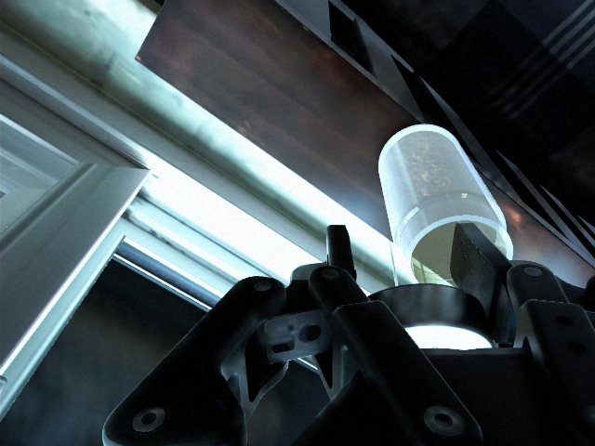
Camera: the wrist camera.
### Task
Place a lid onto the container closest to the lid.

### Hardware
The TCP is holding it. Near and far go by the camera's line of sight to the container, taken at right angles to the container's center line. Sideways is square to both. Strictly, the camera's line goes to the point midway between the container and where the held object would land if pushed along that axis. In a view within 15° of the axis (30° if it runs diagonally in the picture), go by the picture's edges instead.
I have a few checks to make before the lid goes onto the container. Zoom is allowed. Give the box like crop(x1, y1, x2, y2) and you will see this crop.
crop(240, 96, 590, 446)
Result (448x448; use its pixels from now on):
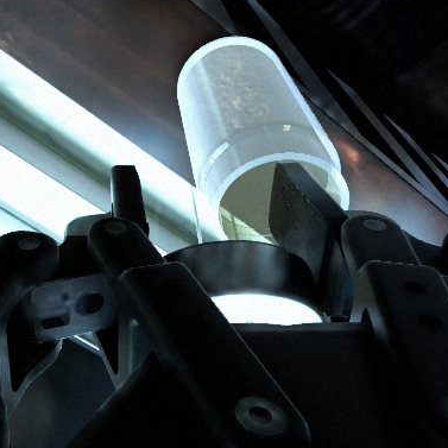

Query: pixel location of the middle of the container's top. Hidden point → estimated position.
(279, 209)

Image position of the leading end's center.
(220, 287)

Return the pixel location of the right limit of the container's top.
(349, 190)

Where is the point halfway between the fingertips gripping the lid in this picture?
(201, 194)

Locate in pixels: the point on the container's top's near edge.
(264, 155)

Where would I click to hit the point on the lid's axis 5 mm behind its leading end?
(223, 305)

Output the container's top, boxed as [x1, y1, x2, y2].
[211, 153, 349, 259]

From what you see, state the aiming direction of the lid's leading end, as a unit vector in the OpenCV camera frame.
[0.02, -0.75, 0.66]

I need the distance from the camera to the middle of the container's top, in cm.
17.6 cm

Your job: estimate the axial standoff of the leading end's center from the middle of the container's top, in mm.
26.7 mm

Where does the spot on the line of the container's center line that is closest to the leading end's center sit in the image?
(305, 274)

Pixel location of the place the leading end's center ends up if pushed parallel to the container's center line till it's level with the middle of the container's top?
(206, 222)

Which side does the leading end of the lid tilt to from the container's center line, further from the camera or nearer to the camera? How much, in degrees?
Nearer, 16°

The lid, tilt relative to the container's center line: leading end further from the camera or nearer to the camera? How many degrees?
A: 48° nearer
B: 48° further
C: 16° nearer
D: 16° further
C

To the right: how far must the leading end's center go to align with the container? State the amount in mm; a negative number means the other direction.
20.6

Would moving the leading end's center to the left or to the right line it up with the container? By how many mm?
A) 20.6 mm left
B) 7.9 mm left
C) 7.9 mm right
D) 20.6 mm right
D

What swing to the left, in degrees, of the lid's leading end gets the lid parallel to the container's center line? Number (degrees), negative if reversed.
4

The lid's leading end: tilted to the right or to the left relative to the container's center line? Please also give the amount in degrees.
Right, 4°

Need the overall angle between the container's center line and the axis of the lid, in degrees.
17°
